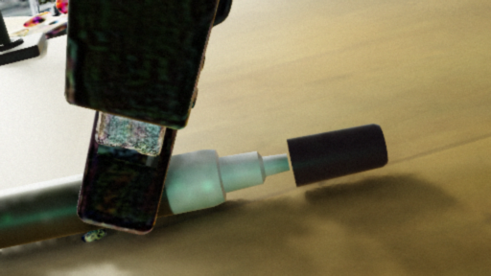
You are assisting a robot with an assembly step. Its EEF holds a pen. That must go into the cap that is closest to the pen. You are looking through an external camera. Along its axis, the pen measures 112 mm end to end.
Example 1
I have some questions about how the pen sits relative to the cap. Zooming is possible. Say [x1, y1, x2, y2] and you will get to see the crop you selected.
[180, 60, 330, 210]
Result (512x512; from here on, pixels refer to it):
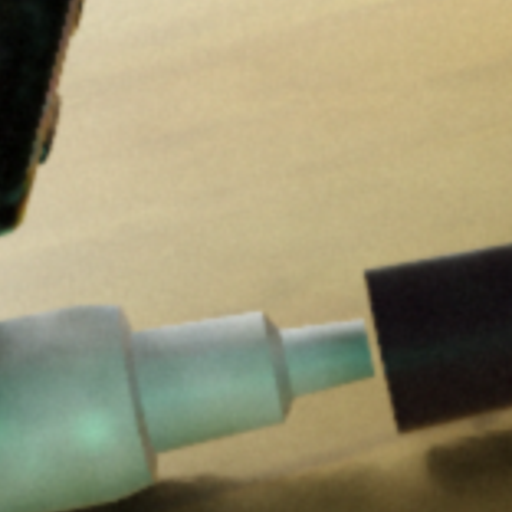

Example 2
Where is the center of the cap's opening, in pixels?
[381, 352]

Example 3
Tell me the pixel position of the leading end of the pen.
[369, 348]

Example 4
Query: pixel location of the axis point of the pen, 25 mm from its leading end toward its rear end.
[84, 405]

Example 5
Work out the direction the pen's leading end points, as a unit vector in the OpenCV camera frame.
[0.98, -0.20, -0.03]

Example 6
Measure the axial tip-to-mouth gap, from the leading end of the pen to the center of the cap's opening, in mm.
1 mm
